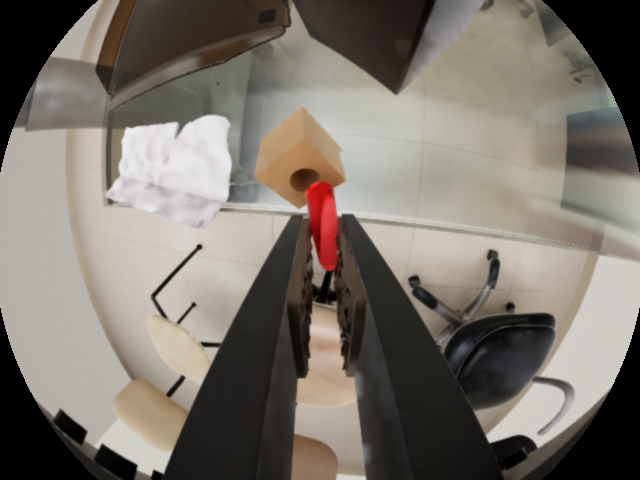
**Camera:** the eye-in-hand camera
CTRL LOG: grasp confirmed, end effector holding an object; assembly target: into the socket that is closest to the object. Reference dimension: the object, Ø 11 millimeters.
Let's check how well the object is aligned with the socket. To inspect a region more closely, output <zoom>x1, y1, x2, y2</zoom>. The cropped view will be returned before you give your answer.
<zoom>210, 100, 390, 280</zoom>
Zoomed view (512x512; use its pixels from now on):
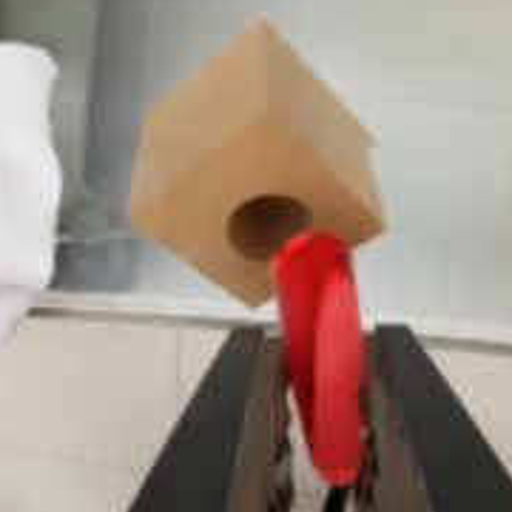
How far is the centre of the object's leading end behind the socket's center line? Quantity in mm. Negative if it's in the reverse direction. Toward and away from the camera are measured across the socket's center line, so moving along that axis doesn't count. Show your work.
Leading end at (312, 264), socket at (271, 230)
Gap along the axis ≈ 5.3 mm
Pushed straight in, it lands at (309, 238)
Its miss has a component of 11.5 px away from the viewer
Scale that way ≈ 5.37 px/mm
Offset = 11.5 / 5.37 = 2.1 mm
Answer: 2.1
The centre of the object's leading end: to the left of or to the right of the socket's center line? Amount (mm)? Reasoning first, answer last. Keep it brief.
Leading end at (312, 264), socket at (271, 230)
Gap along the axis ≈ 5.3 mm
Pushed straight in, it lands at (309, 238)
Its miss has a component of 36.9 px to the right
Scale that way ≈ 7.24 px/mm
Offset = 36.9 / 7.24 = 5.1 mm
Answer: 5.1 mm right
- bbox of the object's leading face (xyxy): [271, 232, 353, 292]
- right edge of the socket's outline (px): (316, 226)
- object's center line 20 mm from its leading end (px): (327, 384)
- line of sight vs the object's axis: 43 degrees
